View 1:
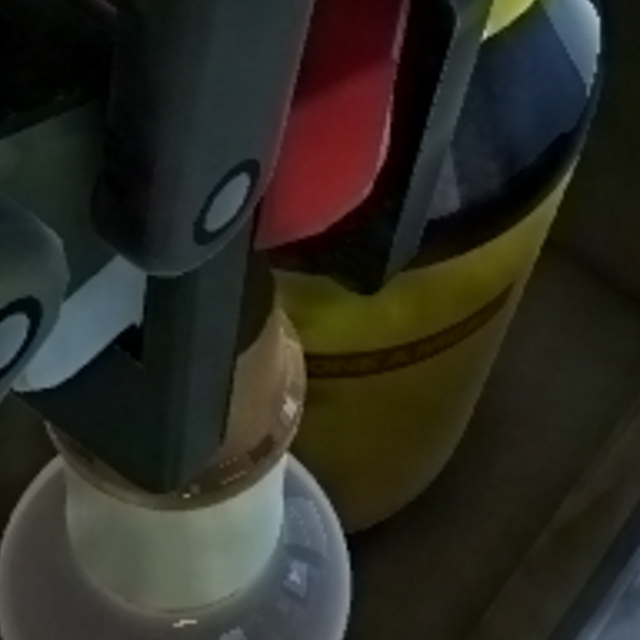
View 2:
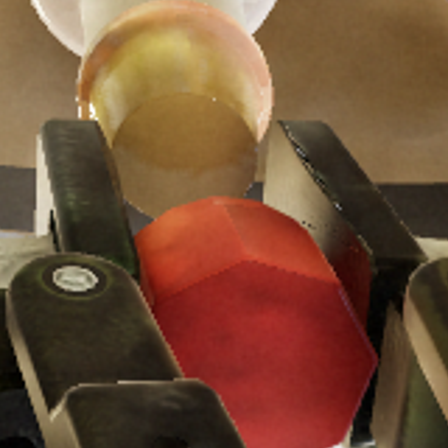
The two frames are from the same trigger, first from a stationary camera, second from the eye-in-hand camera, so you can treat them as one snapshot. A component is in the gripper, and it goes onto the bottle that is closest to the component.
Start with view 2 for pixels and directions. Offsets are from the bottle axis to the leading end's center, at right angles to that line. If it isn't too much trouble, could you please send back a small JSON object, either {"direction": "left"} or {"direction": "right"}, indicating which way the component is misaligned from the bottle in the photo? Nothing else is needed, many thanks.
{"direction": "right"}

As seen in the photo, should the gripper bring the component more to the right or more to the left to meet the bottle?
It should bring it more to the left.

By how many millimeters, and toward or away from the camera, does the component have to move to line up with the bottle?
3.9 mm toward the camera.

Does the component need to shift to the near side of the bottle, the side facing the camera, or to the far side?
near

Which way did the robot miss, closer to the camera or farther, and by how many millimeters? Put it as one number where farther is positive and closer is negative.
+3.9 mm

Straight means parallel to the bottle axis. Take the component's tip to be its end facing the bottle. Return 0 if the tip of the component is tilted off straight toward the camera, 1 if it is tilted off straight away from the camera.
1

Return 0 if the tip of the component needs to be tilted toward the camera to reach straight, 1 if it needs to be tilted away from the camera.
0

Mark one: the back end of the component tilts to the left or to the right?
right

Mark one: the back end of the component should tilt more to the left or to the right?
left
